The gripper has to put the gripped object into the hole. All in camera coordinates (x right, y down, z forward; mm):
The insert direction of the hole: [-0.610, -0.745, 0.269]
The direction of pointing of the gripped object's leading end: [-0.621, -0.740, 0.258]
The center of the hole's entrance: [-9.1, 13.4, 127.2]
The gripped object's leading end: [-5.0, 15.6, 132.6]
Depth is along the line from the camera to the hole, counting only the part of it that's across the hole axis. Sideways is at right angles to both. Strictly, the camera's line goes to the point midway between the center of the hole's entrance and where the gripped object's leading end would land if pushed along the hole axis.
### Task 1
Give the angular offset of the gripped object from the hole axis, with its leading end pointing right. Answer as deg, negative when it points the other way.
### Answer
-1
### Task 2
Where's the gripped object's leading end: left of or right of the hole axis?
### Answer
Right
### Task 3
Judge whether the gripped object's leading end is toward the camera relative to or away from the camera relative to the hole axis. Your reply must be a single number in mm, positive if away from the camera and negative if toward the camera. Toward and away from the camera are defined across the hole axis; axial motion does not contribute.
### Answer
+6
